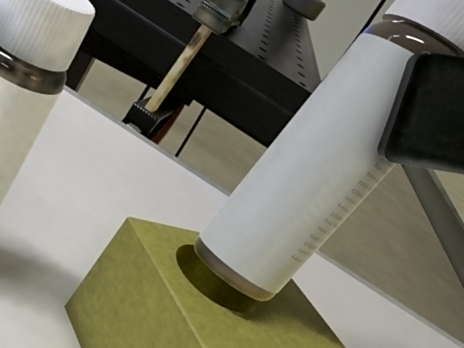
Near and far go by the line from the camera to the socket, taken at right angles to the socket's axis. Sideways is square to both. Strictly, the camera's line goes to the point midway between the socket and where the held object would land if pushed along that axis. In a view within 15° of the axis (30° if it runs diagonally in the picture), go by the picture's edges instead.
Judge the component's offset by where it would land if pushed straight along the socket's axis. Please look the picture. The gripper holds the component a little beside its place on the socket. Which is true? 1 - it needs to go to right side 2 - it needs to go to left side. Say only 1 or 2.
2
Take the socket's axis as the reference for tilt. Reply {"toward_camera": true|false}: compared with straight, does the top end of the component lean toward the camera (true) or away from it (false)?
{"toward_camera": false}
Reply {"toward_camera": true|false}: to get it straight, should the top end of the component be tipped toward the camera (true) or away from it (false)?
{"toward_camera": true}
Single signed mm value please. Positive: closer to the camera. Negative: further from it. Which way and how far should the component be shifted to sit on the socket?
-2.6
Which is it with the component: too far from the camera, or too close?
Too close to the camera, 2.6 mm.
